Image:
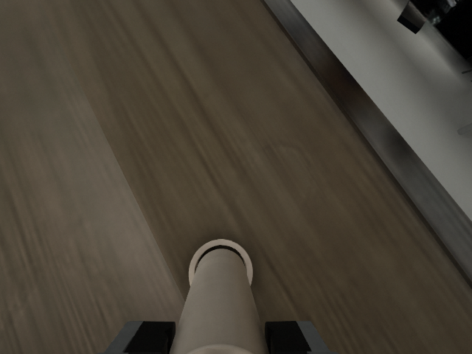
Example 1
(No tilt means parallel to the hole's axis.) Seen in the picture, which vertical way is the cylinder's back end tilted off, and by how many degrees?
Down, 13°

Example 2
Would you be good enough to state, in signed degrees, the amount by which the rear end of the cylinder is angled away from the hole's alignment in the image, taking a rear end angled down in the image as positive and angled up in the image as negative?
+13°

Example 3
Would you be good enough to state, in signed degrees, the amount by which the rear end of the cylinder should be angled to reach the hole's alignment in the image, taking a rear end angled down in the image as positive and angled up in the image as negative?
-13°
